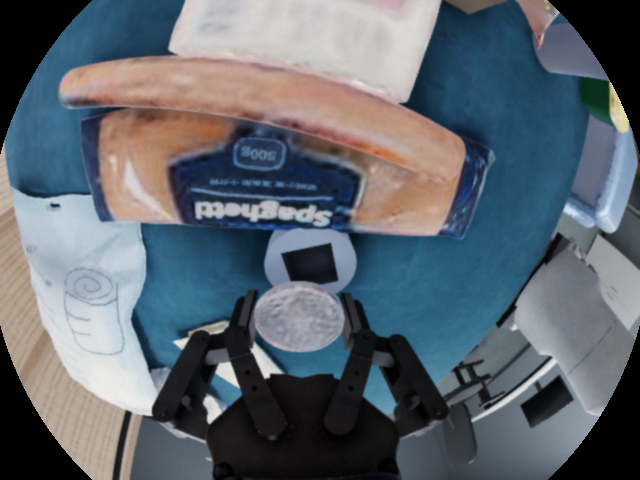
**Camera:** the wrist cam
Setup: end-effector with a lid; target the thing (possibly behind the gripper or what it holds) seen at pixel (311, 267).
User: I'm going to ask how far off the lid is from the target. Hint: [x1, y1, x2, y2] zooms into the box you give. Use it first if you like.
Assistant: [170, 170, 400, 400]
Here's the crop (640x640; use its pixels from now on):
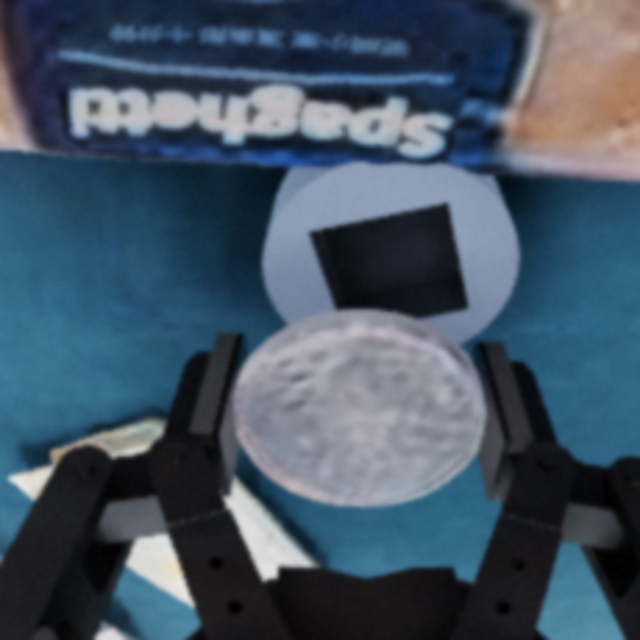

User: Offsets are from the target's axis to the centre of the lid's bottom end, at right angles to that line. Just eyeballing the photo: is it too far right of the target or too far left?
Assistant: It's too far left.

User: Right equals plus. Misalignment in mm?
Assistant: -10 mm

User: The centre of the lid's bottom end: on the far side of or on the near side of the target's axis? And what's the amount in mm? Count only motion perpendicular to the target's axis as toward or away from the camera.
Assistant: Far side, 33 mm

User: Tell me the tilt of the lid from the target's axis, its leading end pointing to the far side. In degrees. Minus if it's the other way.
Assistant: 8

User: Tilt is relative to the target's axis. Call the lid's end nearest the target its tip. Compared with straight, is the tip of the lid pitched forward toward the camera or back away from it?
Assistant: The tip is pitched back away from the camera.

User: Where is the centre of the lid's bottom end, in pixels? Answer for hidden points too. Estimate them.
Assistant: (358, 410)

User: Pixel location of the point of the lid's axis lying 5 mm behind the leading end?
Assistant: (359, 424)

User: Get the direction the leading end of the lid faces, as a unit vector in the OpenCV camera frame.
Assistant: [-0.08, -0.39, 0.92]

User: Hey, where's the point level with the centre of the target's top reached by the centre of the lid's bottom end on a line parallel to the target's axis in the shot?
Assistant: (357, 372)
